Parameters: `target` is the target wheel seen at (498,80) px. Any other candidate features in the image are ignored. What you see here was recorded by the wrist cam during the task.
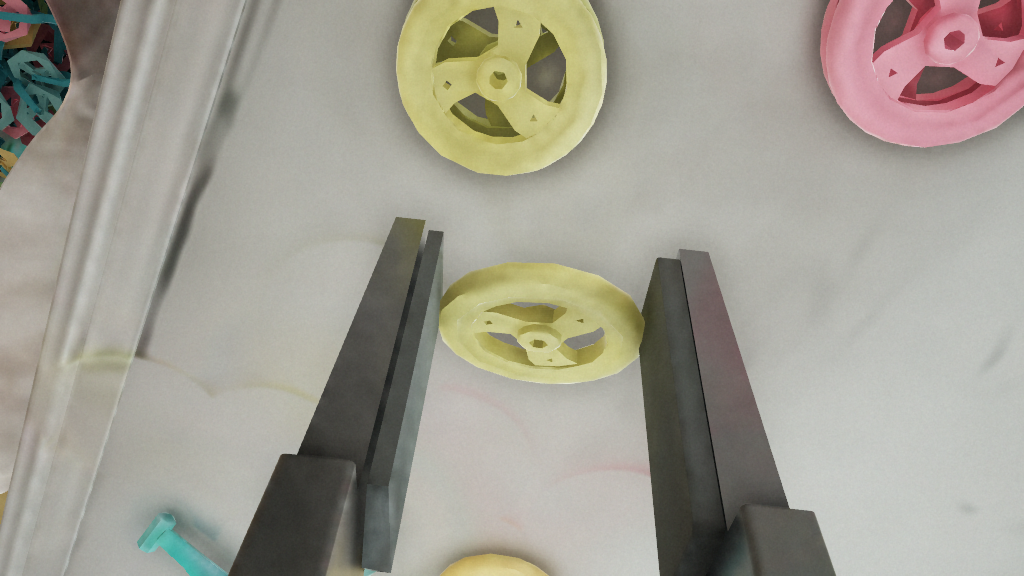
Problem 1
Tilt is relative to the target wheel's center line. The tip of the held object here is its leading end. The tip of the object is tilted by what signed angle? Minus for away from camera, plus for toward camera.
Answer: +27°
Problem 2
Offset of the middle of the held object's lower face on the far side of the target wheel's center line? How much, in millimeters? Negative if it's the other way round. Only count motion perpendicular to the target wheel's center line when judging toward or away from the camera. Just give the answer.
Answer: 29.0
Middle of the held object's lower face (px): (541,314)
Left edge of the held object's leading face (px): (441,297)
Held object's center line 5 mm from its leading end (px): (538,343)
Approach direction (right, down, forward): [0.10, -0.50, 0.86]
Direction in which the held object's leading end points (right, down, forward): [0.12, -0.84, 0.53]
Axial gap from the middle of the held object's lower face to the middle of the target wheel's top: 12.4 mm
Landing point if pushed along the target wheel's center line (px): (546,273)
